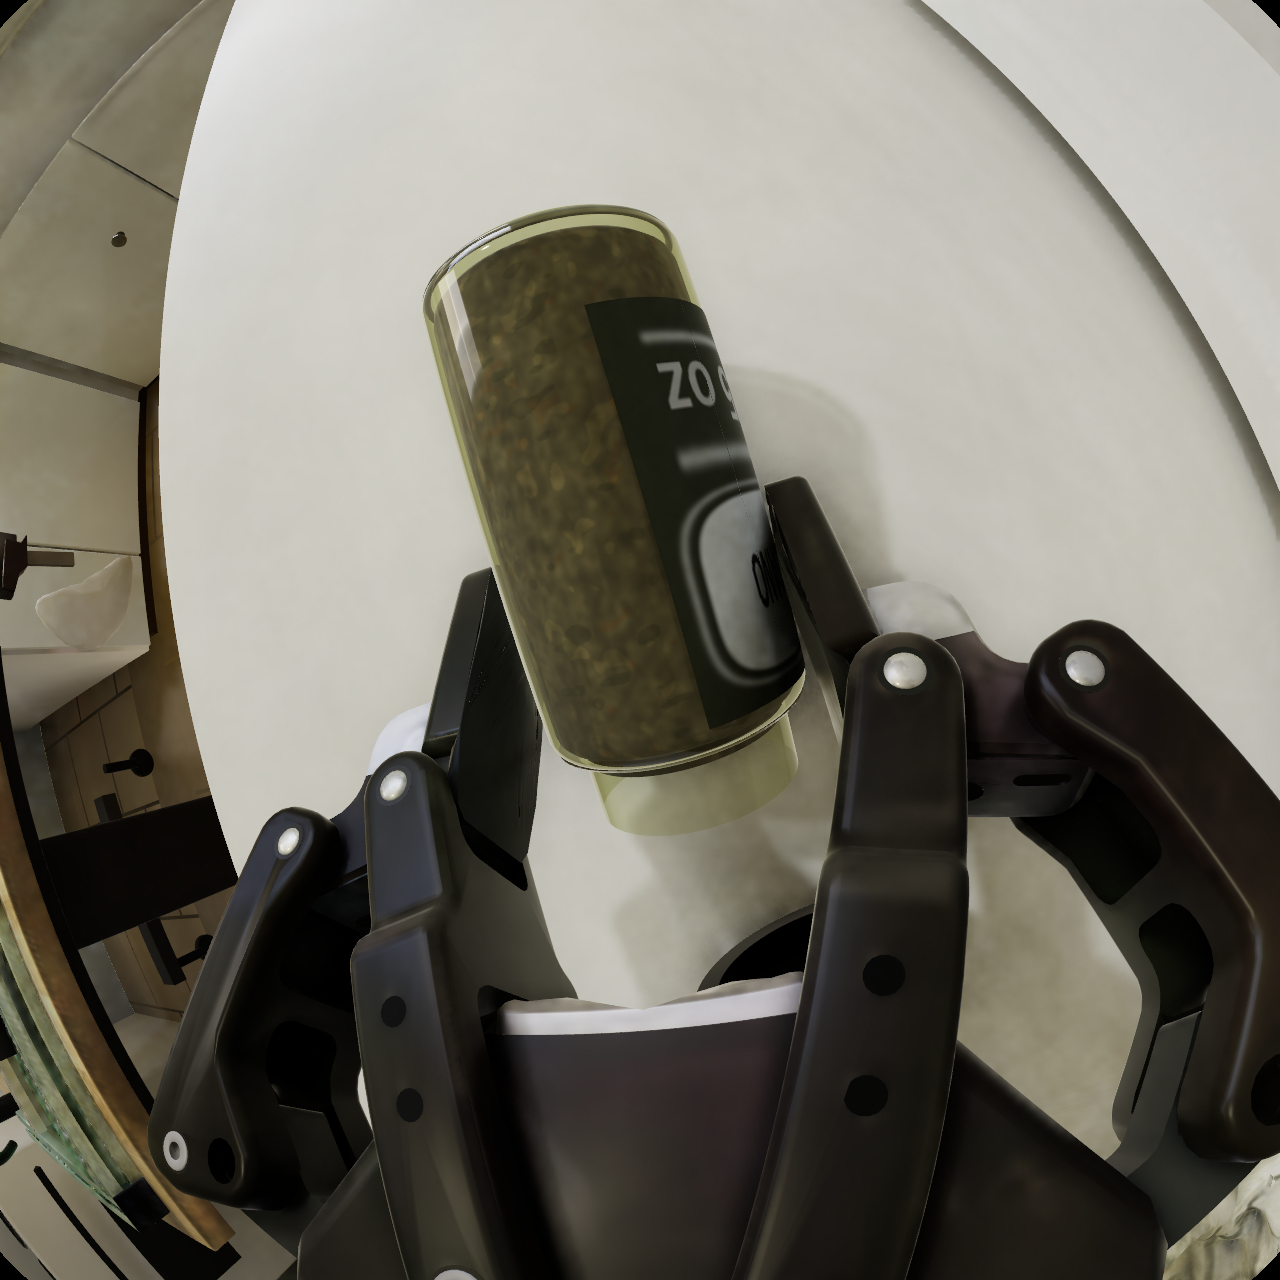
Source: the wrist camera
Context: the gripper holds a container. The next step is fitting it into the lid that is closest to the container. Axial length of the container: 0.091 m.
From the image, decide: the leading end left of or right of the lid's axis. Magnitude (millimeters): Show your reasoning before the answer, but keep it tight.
Leading end at (699, 781), lid at (807, 956)
Gap along the axis ≈ 37.8 mm
Pushed straight in, it lands at (783, 959)
Its miss has a component of 22.5 px left
Scale that way ≈ 5.54 px/mm
Offset = 22.5 / 5.54 = 4.1 mm
=> Left, 4.1 mm

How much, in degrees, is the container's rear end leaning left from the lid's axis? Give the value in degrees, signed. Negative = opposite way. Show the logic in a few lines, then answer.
Leading end at (699, 781)
50 mm back along its center line: (615, 494)
If it were straight, that would be at (578, 524)
The difference has a component of 44.2 px right
At about 5.95 px/mm, that's 44.2 / 5.95 = 7.4 mm
Its rear end leans asin(7.4 / 50) = 9° that way, so its leading end points left
=> -9

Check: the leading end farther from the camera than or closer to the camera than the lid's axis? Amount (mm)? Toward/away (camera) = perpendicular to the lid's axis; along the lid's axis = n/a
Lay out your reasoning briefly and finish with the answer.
Leading end at (699, 781), lid at (807, 956)
Gap along the axis ≈ 37.8 mm
Pushed straight in, it lands at (783, 959)
Its miss has a component of 7.9 px farther from the camera
Scale that way ≈ 2.44 px/mm
Offset = 7.9 / 2.44 = 3.2 mm
=> Farther, 3.2 mm

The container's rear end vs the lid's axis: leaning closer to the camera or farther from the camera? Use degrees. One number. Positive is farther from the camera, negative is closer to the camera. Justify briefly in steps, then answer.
If it were straight, the container would be seen about 81° from end-on
It's seen about 66° from end-on
Its rear end leans 81 - 66 = 15° closer to the camera, so its leading end points farther from the camera
=> -15

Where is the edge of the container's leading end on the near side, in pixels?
(713, 827)

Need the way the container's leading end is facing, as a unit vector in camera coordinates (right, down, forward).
[0.28, 0.94, 0.17]

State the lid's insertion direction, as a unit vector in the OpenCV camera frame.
[0.42, 0.90, -0.10]

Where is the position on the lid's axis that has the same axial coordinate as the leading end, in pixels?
(722, 774)
